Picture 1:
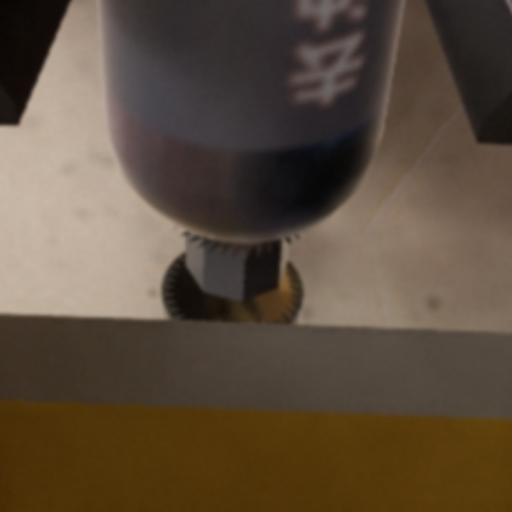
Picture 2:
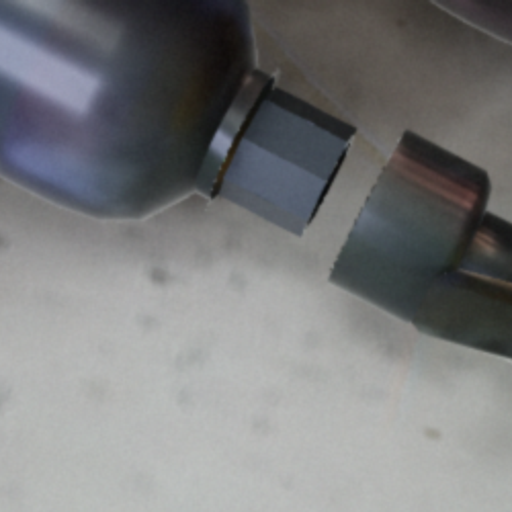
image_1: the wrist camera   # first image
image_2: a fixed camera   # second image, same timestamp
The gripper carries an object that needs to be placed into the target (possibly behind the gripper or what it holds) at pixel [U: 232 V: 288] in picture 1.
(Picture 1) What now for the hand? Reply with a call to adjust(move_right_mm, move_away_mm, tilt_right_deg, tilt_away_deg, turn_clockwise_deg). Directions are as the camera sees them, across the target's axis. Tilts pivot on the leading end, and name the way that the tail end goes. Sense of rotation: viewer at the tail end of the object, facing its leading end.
adjust(-0.7, -0.2, 0, -1, 0)
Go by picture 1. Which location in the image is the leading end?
(237, 263)
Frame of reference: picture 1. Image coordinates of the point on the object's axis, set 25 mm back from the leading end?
(241, 167)
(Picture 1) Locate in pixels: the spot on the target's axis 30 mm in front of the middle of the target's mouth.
(237, 178)
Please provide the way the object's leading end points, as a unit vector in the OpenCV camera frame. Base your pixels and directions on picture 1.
[-0.04, 0.82, 0.58]
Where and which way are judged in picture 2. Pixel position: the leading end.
(329, 183)
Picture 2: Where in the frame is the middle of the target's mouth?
(365, 205)
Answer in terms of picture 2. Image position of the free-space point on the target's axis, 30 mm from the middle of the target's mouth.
(209, 122)
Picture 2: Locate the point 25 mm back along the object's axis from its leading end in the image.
(198, 115)
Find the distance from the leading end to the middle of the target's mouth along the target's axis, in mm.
7.3
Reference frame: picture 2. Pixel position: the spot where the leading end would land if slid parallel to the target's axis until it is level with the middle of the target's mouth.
(367, 203)
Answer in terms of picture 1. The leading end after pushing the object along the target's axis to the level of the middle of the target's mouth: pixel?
(236, 287)
